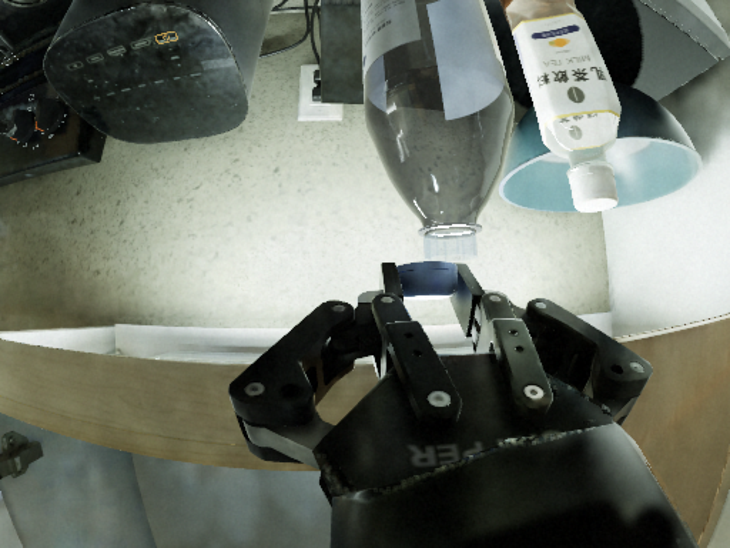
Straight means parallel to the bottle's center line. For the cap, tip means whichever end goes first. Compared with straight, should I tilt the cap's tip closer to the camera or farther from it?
Closer to the camera.
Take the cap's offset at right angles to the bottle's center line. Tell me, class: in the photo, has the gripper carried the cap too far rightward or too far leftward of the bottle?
It has carried it too far leftward.
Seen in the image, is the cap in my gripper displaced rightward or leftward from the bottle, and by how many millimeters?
Leftward, 13.3 mm
